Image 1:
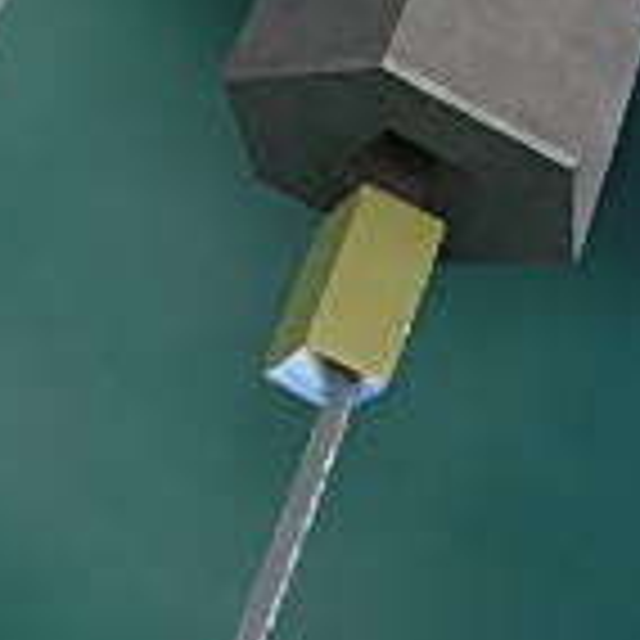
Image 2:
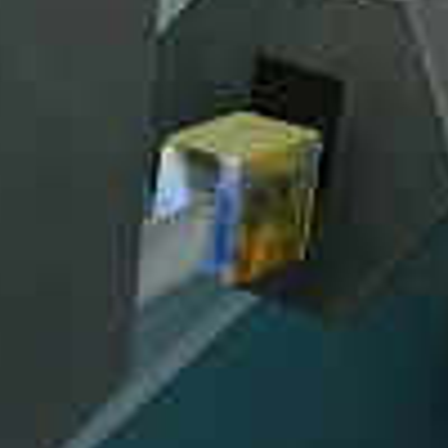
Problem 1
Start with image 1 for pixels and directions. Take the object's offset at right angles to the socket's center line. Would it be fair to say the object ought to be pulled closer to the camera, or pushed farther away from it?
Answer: pulled

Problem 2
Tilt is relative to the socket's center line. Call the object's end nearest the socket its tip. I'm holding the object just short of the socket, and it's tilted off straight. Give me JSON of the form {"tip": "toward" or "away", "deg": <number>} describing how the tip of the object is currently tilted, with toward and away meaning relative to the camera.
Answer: {"tip": "away", "deg": 2}
